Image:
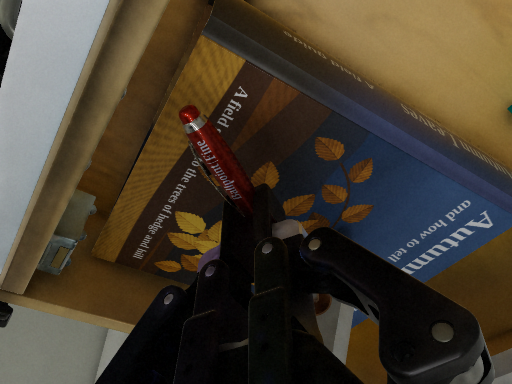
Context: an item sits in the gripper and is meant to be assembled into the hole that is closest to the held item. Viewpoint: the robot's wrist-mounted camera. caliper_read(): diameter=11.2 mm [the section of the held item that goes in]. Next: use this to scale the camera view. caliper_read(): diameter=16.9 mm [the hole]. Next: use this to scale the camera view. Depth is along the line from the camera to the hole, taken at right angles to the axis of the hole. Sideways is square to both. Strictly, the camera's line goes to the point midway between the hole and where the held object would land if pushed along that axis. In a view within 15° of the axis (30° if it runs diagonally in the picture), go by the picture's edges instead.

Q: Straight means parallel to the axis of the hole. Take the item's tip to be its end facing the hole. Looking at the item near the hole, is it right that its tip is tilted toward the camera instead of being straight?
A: Yes

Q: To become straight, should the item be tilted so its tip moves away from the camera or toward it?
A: It should be tilted so its tip moves away from the camera.

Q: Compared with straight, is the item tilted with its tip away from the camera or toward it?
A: It's tilted with its tip toward the camera.

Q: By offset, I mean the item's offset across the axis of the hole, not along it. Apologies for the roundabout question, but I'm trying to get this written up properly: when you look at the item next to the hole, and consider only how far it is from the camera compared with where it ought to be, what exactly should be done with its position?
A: Move it farther from the camera

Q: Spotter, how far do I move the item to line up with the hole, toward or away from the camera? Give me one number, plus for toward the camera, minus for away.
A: -1.8 mm
